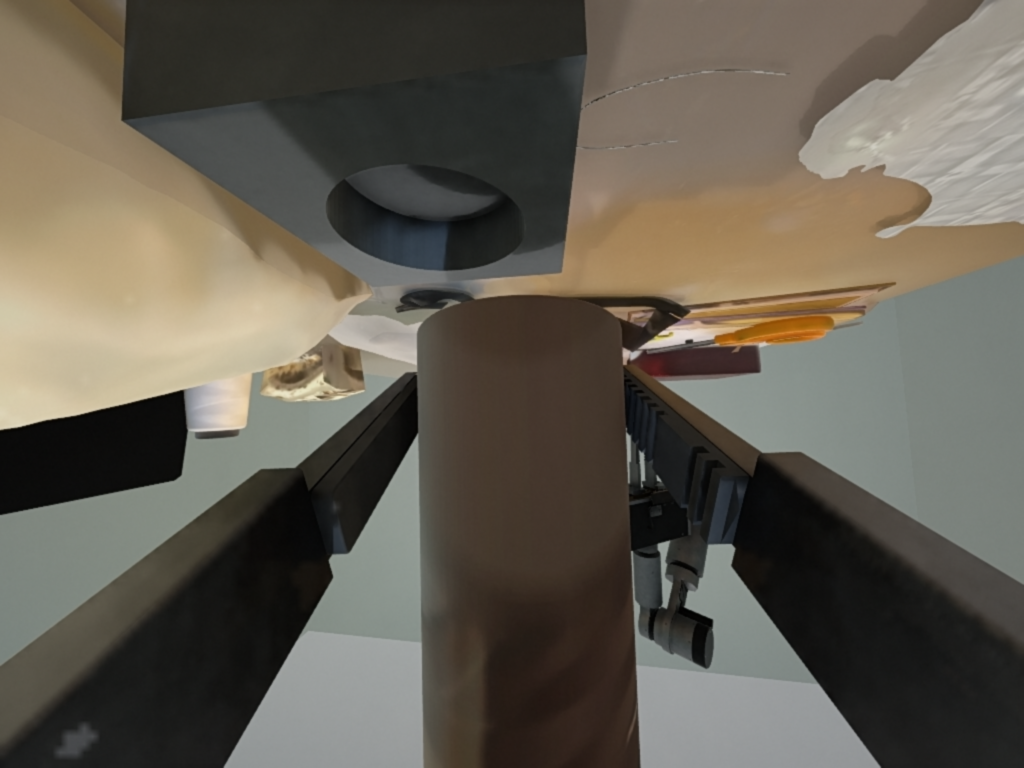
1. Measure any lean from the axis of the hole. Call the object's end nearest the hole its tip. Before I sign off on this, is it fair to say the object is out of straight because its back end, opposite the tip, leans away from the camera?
No

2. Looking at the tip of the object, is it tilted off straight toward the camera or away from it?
Away

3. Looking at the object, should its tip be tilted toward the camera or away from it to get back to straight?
toward

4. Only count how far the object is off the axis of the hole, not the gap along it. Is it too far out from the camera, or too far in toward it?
Too far in toward the camera, 8 mm.

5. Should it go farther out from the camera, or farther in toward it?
Farther out from the camera, 8 mm.

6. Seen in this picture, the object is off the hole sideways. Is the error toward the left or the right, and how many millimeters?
Toward the right, 25 mm

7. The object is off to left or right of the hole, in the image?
Right

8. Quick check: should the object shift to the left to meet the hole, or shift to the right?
It should shift to the left.
